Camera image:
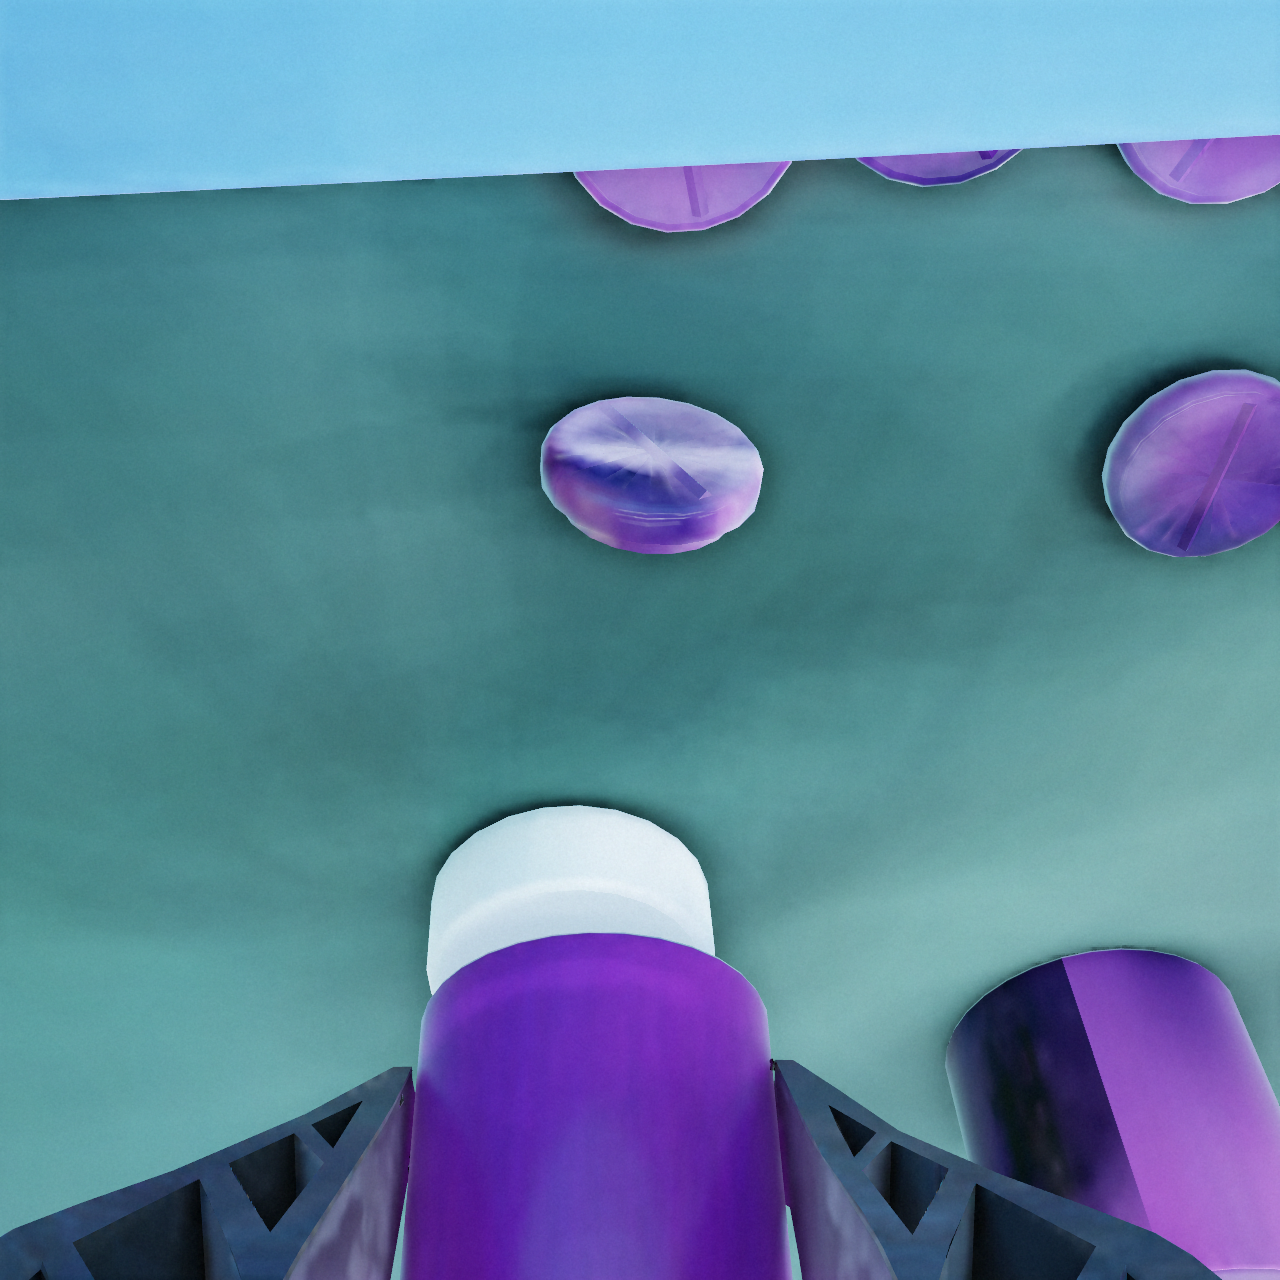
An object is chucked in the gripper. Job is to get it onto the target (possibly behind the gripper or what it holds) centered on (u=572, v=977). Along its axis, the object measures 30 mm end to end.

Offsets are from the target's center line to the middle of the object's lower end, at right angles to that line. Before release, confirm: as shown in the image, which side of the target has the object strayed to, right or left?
Right

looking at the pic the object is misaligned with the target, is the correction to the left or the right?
to the left

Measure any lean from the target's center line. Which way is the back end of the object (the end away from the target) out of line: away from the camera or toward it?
Away from the camera

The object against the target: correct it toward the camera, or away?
toward the camera
